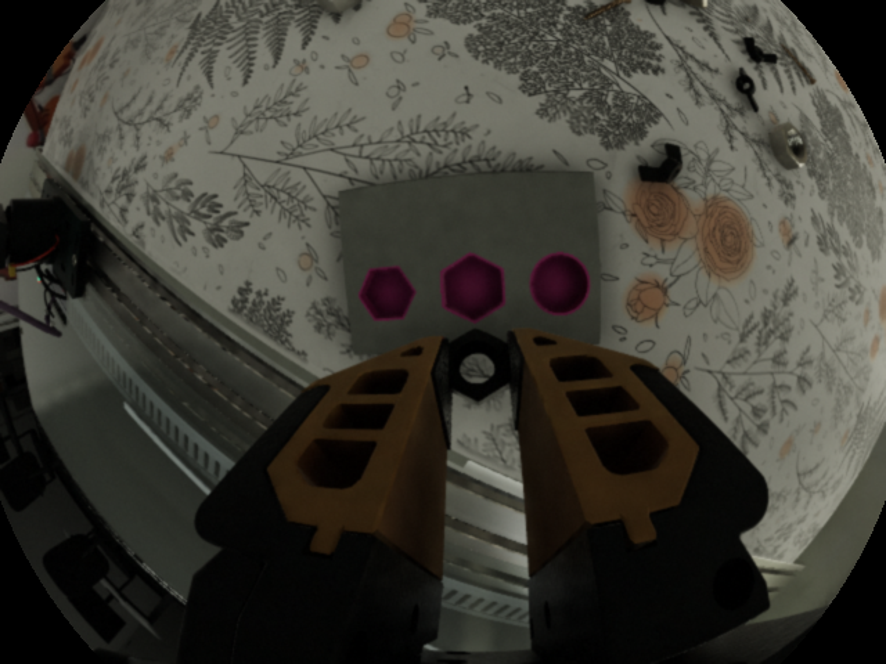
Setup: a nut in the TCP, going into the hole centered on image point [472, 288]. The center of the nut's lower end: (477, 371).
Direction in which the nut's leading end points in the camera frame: [0.12, 0.33, 0.94]
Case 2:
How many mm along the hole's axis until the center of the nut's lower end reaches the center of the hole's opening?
Hard to tell when looking along the axis: about 17 to 29 mm. A side view would help.
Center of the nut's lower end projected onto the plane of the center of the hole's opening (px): (478, 348)
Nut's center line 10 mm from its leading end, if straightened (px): (476, 384)
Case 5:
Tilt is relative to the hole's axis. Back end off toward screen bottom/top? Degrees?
Toward screen top, 31°
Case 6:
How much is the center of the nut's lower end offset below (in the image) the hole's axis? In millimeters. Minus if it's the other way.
21.8
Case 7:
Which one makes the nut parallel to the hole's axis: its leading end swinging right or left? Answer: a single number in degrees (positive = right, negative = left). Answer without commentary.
-1
